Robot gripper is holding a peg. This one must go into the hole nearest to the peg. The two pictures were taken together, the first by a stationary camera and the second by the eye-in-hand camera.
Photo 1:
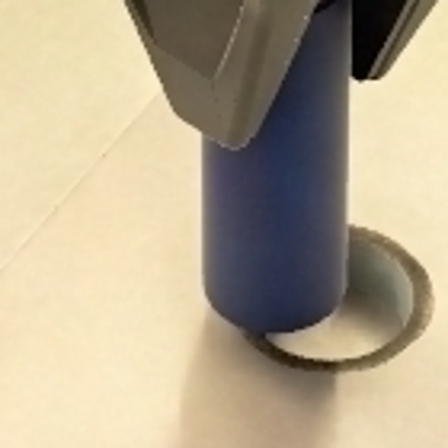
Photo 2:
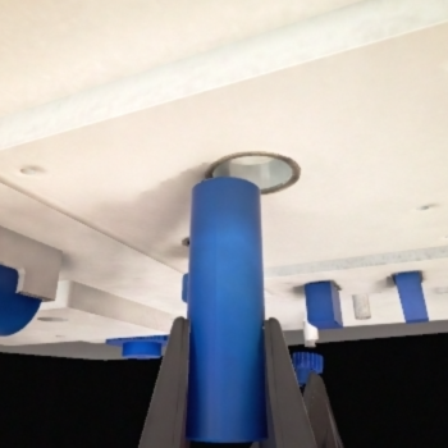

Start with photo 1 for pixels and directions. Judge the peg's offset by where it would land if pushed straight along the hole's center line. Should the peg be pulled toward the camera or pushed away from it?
pushed
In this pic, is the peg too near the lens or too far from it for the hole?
Too near
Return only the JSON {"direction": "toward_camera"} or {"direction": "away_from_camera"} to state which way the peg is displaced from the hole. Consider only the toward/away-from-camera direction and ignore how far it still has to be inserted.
{"direction": "toward_camera"}
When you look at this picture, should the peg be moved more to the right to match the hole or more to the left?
right
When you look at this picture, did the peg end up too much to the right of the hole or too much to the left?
left
